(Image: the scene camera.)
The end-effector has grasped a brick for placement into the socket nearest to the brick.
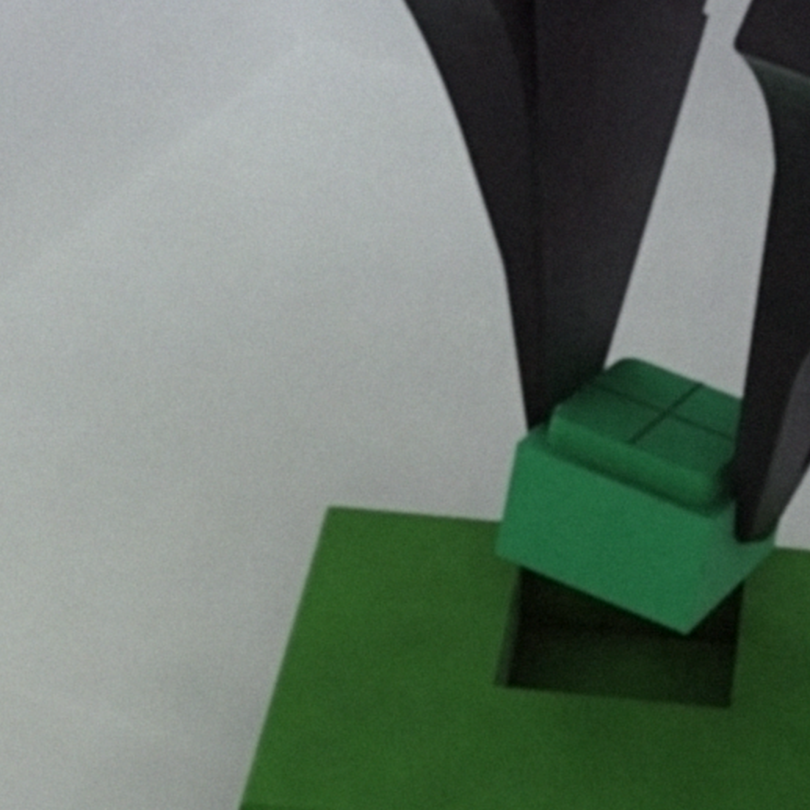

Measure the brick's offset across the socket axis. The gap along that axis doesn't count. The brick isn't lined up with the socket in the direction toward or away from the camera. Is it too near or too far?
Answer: Too far

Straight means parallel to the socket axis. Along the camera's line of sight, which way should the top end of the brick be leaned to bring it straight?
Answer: Toward the camera

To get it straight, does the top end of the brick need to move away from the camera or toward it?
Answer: Toward

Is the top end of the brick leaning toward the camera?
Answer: No

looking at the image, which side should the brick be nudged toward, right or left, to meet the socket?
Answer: left

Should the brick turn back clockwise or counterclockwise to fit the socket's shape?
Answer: counterclockwise

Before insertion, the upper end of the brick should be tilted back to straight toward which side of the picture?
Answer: Left
